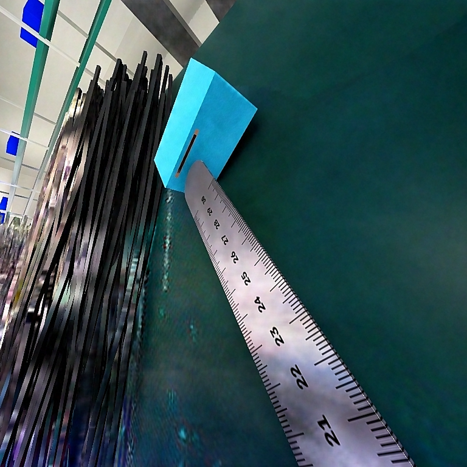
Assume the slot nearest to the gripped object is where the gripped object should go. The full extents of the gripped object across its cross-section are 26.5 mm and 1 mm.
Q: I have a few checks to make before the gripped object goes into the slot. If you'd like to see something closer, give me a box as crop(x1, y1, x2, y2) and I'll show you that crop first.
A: crop(90, 70, 300, 280)
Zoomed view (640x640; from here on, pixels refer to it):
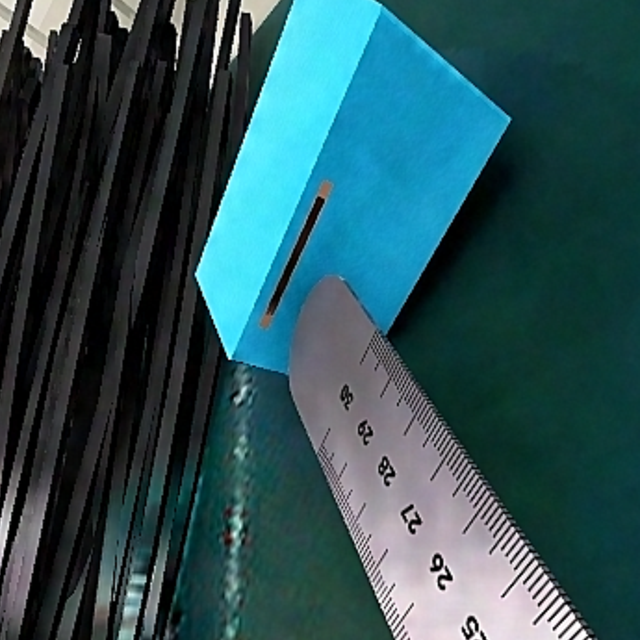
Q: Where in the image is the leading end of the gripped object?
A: [301, 312]
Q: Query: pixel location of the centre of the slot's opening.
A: [293, 259]
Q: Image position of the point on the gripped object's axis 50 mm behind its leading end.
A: [382, 463]
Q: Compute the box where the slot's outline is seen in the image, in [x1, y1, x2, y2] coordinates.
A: [264, 195, 325, 316]
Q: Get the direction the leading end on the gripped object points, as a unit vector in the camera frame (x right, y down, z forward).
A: [-0.40, -0.67, 0.62]
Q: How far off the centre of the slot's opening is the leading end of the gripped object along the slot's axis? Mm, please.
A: 8.1 mm
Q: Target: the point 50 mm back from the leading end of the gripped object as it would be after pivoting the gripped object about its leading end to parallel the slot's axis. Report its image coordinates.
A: [395, 476]
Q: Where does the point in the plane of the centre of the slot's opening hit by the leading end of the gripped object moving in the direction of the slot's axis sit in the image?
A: [290, 293]
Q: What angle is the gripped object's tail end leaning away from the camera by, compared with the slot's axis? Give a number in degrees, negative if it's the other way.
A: -4.9
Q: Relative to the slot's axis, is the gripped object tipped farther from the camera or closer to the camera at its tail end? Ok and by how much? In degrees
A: closer, 4.9 degrees
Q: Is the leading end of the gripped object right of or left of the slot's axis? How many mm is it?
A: left, 4.1 mm
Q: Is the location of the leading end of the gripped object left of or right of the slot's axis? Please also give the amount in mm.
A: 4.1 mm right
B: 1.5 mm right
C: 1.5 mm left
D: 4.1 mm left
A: D
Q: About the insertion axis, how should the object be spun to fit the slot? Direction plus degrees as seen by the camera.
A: CW 3.0°
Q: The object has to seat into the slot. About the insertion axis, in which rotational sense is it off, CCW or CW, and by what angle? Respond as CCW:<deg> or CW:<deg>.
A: CCW:3.0
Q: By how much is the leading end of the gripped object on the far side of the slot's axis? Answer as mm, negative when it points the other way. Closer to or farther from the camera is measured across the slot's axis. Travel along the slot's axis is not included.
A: 6.1
